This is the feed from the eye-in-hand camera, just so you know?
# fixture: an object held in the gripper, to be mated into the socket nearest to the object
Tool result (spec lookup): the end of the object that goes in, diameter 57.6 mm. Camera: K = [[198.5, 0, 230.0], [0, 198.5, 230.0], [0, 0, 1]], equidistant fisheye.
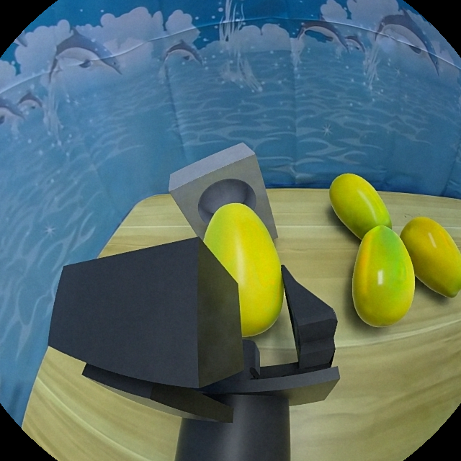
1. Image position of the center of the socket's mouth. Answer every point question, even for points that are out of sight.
(227, 205)
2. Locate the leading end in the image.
(232, 210)
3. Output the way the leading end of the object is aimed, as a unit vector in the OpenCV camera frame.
[-0.10, -0.88, 0.46]
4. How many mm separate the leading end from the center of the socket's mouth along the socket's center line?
10.0 mm
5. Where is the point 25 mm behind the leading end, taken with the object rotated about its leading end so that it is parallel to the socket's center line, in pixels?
(239, 226)
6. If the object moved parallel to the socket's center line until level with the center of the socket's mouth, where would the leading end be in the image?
(230, 205)
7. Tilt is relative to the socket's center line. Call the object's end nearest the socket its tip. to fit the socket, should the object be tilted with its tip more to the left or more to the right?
left
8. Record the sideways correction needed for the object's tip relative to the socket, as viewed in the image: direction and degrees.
Left, 13°
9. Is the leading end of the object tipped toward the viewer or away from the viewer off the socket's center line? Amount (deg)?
20° toward
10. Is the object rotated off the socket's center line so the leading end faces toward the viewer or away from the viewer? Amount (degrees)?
20° toward
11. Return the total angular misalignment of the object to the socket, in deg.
24
